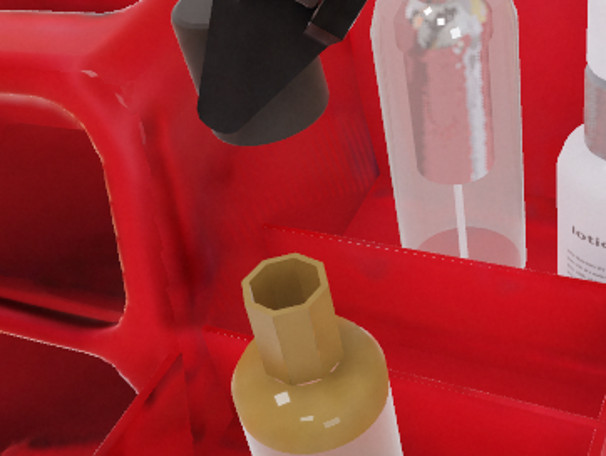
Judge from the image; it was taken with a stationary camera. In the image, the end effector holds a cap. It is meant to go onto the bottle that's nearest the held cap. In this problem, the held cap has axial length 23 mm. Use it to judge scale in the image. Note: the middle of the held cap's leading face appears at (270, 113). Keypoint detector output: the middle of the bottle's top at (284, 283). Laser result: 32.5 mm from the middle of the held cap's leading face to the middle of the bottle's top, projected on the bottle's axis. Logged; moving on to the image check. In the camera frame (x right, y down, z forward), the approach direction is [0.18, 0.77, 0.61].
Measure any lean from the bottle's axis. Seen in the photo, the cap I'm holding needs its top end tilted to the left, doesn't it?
No

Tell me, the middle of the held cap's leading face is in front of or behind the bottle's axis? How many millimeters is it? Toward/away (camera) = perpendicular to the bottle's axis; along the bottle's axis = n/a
behind, 8.5 mm

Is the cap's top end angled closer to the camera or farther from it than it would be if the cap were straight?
It's angled farther from the camera.

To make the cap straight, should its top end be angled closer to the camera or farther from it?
It should be angled closer to the camera.

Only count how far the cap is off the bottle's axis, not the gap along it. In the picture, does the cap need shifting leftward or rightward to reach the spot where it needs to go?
It needs shifting leftward.

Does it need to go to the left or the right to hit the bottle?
left
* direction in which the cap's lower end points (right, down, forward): [0.25, 0.77, 0.59]
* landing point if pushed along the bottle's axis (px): (303, 249)
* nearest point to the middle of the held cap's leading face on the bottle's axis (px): (248, 145)
